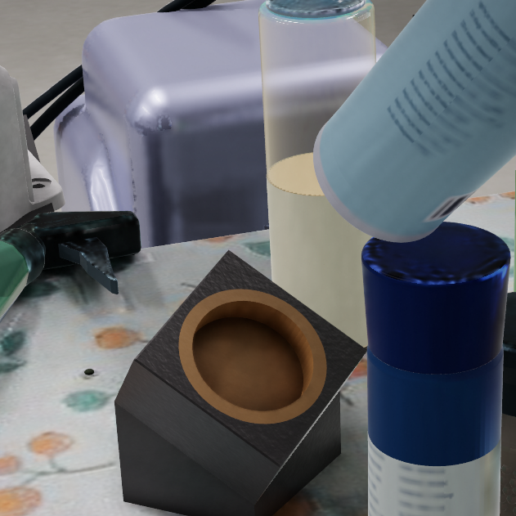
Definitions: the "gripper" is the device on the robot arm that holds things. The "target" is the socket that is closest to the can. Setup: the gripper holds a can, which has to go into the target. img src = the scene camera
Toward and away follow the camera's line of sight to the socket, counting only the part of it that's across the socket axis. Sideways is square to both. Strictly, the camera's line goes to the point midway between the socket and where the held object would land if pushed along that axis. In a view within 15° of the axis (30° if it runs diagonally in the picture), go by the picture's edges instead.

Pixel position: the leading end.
(381, 175)
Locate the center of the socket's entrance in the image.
(253, 354)
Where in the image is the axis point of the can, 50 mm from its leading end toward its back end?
(458, 93)
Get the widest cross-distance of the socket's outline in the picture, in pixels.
126 px
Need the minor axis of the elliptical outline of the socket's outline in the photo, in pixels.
104 px
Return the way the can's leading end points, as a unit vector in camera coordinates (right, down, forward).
[-0.39, 0.44, 0.81]
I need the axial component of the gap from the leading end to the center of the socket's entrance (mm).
155.4 mm
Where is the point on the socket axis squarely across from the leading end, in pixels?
(383, 131)
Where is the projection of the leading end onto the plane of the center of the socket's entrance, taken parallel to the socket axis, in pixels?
(249, 394)
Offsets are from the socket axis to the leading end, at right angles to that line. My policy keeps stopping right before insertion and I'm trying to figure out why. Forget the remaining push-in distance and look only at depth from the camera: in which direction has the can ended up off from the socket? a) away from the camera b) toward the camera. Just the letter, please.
b
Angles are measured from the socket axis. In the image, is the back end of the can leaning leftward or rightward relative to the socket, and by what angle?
Rightward, 8°
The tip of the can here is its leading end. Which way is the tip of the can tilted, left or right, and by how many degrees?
Left, 8 degrees
